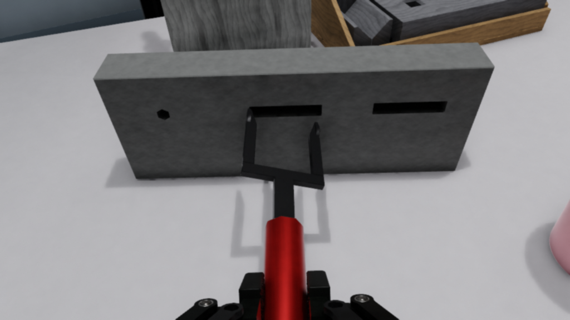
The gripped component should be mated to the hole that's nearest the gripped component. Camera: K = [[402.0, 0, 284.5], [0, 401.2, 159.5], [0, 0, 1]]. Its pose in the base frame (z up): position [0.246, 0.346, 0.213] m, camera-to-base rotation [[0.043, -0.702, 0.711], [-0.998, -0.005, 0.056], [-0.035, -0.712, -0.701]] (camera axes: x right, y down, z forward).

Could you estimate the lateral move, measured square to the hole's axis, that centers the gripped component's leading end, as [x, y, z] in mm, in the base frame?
[0.1, -1.8, -0.2]
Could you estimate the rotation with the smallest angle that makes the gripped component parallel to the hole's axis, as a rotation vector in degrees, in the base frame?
[0, -1, 0]
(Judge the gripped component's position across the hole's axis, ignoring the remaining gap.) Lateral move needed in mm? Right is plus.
1.8 mm
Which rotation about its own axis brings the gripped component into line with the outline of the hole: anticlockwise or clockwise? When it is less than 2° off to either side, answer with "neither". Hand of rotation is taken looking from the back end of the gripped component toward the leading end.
anticlockwise
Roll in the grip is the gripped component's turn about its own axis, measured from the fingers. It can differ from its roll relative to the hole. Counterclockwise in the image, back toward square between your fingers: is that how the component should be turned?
Yes
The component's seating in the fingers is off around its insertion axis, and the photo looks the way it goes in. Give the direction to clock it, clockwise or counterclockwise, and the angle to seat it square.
counterclockwise, 17.2°
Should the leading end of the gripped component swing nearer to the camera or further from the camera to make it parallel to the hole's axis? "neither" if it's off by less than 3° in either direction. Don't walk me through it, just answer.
neither
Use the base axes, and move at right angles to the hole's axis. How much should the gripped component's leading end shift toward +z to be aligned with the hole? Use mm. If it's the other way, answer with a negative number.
-0.2
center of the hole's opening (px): (285, 111)
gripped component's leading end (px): (282, 117)
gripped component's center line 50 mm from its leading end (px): (283, 176)
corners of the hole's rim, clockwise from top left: (249, 106), (322, 104), (321, 115), (250, 117)
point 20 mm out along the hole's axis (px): (285, 132)
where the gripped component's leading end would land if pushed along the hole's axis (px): (282, 111)
